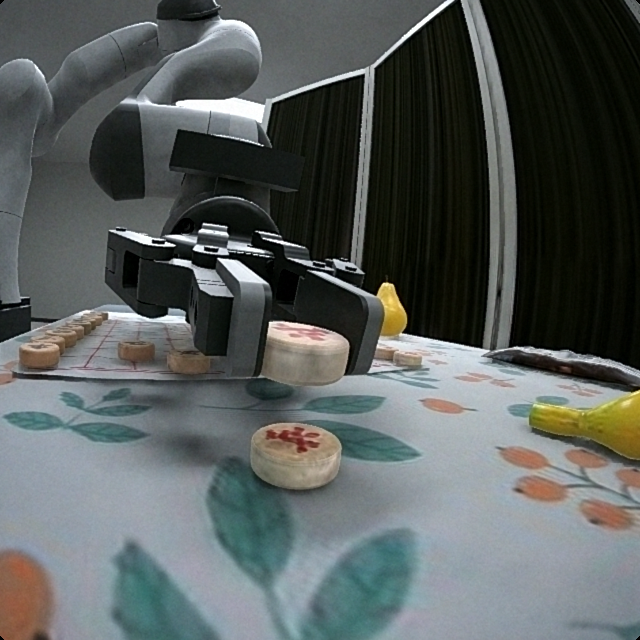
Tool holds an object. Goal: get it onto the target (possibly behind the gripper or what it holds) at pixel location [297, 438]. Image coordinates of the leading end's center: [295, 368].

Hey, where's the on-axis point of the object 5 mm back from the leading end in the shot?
[298, 350]
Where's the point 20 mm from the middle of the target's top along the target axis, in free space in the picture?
[303, 368]
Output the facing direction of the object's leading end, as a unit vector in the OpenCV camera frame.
[-0.16, 0.97, 0.17]
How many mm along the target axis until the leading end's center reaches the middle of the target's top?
20.0 mm
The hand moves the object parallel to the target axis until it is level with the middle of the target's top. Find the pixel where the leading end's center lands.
[289, 439]
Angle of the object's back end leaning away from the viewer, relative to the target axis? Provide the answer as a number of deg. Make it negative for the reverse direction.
-7
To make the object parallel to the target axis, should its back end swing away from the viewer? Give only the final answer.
Yes
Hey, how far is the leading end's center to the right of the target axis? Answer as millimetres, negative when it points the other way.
-2.0
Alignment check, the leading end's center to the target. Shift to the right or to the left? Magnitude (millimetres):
2.0 mm right
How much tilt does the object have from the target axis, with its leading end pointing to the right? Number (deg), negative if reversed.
-3
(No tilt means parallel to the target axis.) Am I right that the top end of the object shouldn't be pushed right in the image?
Yes
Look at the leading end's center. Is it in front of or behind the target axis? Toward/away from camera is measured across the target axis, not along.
In front
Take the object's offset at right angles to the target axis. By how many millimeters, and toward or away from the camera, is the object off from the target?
1.1 mm toward the camera.
